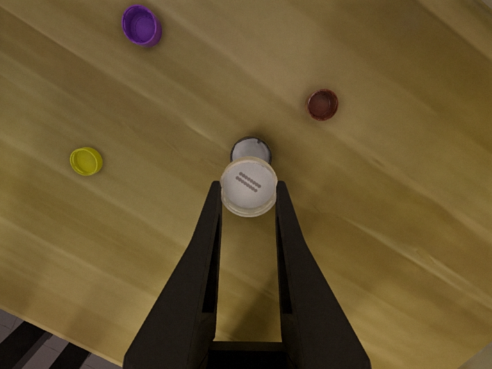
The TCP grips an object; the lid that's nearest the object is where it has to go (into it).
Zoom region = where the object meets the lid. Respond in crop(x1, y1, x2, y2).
crop(180, 100, 320, 240)
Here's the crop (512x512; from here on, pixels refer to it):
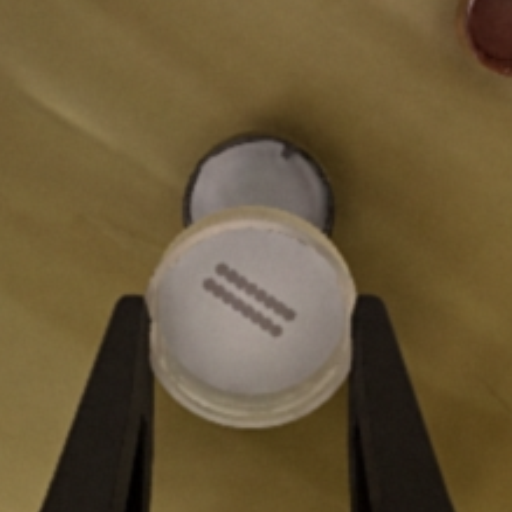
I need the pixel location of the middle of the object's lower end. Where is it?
[252, 304]
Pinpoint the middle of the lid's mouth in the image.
[258, 212]
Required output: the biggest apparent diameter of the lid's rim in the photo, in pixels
145 px
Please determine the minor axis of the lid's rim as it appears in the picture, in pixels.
142 px
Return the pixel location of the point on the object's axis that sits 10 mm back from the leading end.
[250, 325]
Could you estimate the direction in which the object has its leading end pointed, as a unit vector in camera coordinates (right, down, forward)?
[0.03, -0.30, 0.95]
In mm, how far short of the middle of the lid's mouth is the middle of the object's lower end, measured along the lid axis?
Unclear when looking along the axis: probably 108 to 136 mm. A look from the side would help.
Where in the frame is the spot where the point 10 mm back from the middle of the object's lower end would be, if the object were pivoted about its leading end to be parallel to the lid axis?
[250, 325]
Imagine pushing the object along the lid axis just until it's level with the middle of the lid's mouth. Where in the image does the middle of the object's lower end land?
[263, 165]
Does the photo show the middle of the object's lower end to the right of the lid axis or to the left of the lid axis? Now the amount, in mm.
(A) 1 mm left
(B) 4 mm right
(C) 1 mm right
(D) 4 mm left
C
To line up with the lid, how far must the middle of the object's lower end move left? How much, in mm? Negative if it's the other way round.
+1
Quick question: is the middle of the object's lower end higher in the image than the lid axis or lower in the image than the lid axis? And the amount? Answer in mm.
higher, 13 mm
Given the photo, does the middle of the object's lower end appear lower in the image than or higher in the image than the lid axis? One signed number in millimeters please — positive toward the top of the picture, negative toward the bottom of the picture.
+13
